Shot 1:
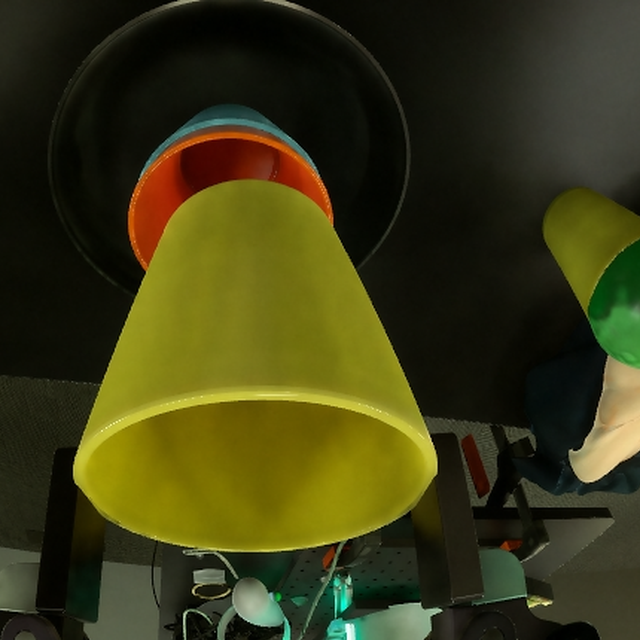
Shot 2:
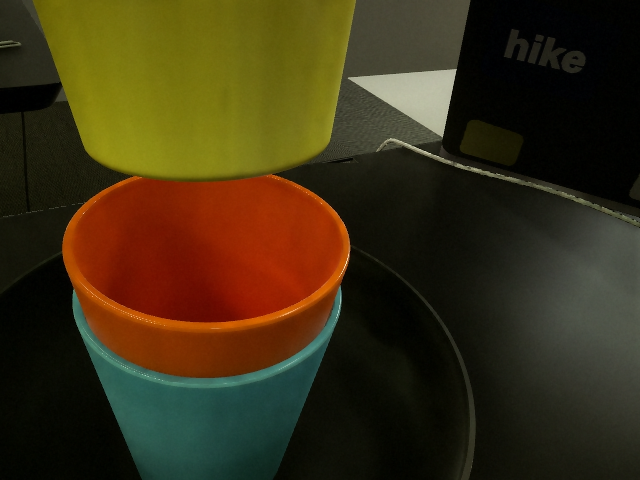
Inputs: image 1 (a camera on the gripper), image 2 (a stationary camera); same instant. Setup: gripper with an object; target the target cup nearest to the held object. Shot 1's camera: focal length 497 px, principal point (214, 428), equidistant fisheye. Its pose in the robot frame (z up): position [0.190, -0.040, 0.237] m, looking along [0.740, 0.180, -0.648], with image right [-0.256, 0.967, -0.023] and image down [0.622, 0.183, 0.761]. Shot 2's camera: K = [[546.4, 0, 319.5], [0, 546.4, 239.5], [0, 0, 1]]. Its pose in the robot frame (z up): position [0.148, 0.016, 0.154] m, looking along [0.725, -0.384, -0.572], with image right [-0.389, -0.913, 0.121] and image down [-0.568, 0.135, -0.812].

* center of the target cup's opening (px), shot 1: (230, 229)
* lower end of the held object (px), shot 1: (249, 251)
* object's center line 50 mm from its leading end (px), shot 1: (253, 375)
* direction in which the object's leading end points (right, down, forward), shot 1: [0.02, -0.85, 0.52]
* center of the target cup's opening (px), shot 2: (214, 230)
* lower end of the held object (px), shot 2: (212, 140)
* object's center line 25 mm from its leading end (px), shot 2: (204, 25)
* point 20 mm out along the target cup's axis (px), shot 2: (214, 167)
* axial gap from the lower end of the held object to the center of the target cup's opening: 32 mm
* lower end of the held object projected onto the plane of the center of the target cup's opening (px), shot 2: (211, 252)
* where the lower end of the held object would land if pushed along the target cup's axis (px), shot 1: (246, 209)
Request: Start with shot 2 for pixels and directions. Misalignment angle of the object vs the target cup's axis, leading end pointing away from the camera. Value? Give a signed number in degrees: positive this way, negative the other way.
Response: -8
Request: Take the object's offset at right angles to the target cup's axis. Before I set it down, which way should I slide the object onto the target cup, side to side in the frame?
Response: Right
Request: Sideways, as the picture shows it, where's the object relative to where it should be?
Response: Too far left
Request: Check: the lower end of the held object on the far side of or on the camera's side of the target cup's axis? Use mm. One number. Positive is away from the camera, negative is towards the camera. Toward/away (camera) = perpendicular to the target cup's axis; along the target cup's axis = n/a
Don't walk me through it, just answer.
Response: -10
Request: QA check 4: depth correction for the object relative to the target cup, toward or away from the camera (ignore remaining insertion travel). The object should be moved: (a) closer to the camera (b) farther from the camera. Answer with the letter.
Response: b
